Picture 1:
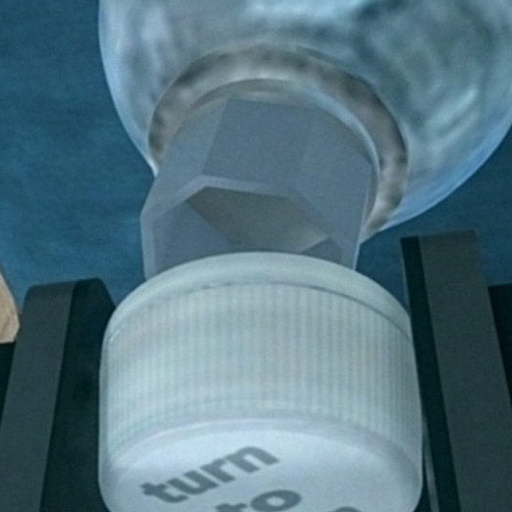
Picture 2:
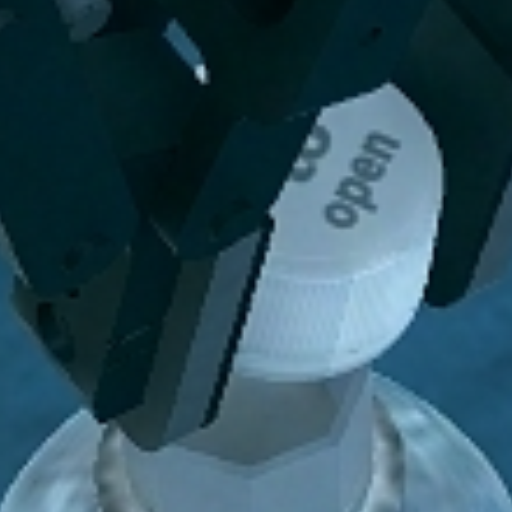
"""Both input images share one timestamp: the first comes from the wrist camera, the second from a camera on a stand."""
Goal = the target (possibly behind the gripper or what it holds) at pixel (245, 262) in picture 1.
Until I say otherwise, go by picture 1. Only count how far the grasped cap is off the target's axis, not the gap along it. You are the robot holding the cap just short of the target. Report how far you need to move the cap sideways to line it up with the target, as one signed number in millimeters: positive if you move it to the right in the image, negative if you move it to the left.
-3.9 mm
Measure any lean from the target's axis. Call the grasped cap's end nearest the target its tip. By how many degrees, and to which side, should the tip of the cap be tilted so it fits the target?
12° to the right
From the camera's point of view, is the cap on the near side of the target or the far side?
The near side.
